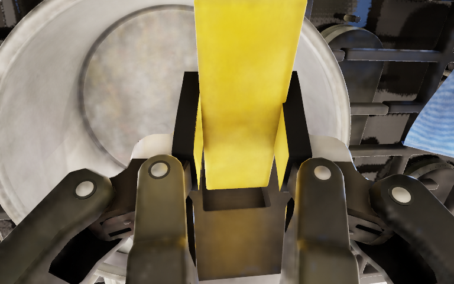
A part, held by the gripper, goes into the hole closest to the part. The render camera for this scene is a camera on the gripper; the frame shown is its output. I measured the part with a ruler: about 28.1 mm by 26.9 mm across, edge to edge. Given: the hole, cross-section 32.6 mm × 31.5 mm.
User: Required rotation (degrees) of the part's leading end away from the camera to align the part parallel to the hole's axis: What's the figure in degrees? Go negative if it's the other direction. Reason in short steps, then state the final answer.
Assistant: Leading end at (234, 165)
50 mm back along its center line: (240, 79)
If it were straight, that would be at (241, 71)
The difference has a component of 6.7 px closer to the camera
At about 1.4 px/mm, that's 6.7 / 1.4 = 4.8 mm
Its tail end leans asin(4.8 / 50) = 6° that way, so its leading end points farther from the camera
So: -6

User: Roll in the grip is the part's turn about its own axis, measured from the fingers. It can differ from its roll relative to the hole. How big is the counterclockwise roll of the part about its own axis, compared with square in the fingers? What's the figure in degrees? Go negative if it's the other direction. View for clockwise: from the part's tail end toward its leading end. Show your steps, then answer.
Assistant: Across its leading end, its midline runs from (205, 166) to (263, 164)
Square in the fingers, that would run from (205, 164) to (264, 166)
So it's rolled about 6° counterclockwise
So: 6

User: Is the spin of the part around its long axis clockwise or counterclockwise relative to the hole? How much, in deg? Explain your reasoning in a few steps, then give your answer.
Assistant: Across its leading end, its midline runs from (205, 166) to (263, 164)
Matched to the hole, that would run from (205, 167) to (263, 163)
So it's rolled about 2° clockwise
So: clockwise, 2°

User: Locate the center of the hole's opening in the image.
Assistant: (233, 183)

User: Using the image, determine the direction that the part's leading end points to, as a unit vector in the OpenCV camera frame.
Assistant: [-0.02, 0.67, 0.74]

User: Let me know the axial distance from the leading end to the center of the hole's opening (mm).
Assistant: 12.6 mm

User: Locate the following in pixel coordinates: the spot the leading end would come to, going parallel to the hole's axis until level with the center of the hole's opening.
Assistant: (233, 182)
